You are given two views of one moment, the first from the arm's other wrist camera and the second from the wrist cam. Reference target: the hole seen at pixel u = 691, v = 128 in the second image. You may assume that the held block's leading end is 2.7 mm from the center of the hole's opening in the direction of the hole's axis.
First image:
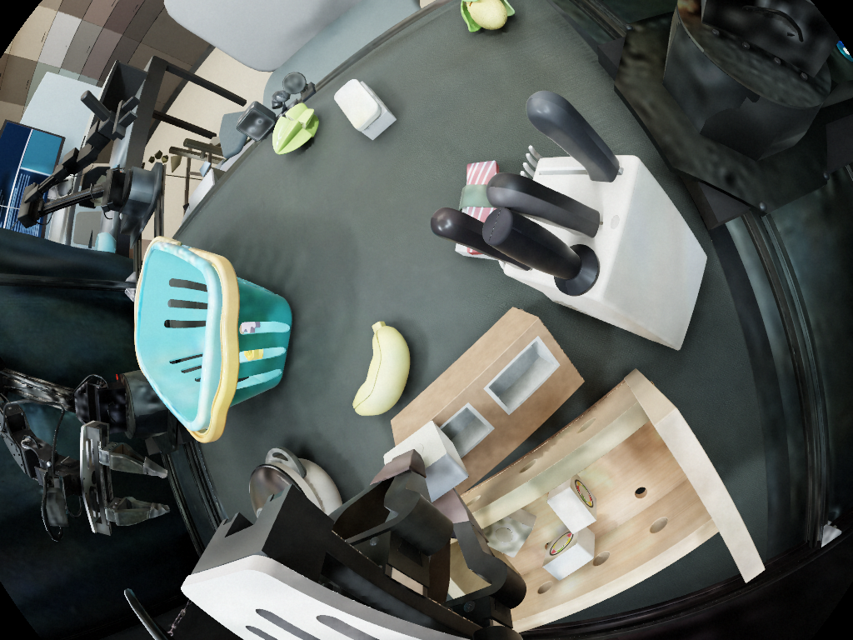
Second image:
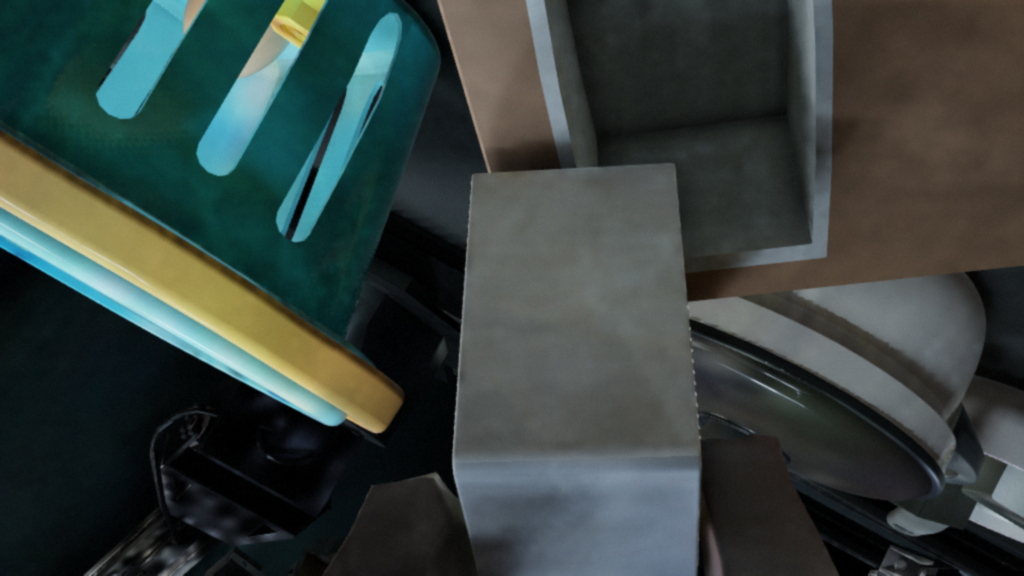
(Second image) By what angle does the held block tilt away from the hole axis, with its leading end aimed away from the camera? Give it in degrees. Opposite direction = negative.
0
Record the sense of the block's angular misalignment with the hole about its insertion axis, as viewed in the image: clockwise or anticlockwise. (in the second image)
clockwise
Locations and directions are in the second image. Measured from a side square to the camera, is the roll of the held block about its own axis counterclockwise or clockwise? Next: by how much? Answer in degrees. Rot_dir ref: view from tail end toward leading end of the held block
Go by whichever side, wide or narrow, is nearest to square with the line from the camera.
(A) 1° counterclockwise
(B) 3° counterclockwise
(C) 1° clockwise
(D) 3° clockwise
B
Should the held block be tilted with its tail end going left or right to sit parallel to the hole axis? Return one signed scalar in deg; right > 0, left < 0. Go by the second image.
0
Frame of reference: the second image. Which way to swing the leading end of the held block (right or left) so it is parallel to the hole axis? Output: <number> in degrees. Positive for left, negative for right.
0
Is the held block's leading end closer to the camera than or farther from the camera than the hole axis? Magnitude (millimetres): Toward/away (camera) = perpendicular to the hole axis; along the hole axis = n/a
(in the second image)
19.7 mm farther
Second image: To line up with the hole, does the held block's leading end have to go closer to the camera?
Yes
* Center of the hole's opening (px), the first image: (454, 440)
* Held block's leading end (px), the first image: (418, 448)
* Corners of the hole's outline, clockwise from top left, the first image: (417, 449), (466, 406), (490, 430), (443, 470)
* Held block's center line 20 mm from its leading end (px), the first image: (423, 467)
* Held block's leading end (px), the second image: (582, 277)
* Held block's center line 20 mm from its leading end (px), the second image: (584, 420)
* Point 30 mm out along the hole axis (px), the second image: (717, 358)
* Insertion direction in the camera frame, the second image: [0.02, -0.77, 0.64]
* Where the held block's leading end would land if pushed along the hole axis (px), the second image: (581, 260)
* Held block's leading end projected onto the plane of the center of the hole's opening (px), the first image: (417, 446)
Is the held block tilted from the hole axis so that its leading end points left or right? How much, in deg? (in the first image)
0°
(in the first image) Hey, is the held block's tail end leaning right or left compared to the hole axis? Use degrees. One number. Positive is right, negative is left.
0
